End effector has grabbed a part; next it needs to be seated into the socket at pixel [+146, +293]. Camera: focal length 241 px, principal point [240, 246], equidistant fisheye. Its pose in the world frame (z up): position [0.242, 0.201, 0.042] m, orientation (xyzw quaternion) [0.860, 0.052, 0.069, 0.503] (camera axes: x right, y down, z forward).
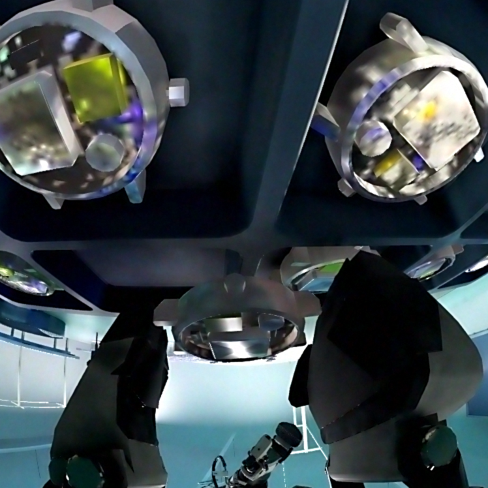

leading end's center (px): [237, 311]
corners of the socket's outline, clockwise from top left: [23, 250], [244, 248], [229, 313], [105, 311]
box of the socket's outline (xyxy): [23, 248, 244, 313]
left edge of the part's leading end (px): [175, 307]
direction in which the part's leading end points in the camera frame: [-0.06, -0.69, 0.72]
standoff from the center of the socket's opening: 9.4 mm
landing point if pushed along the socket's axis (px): [235, 282]
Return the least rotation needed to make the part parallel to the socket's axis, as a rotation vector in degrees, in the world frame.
[17, 3, 0]
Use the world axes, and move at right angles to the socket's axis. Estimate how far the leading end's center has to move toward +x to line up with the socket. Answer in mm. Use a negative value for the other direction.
-29.8
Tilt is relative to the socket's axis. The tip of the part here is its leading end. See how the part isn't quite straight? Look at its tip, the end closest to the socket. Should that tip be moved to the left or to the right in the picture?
Left
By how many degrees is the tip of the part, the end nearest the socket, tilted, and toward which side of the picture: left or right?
4° to the right
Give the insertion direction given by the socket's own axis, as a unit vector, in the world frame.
[0.00, 0.00, -1.00]
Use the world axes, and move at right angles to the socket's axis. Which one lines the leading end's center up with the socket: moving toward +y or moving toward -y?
-y
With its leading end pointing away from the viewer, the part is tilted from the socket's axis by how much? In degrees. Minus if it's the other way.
17
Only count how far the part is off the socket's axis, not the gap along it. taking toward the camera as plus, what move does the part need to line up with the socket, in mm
-13.2 mm
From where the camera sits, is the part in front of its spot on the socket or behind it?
in front
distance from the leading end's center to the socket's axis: 32.0 mm
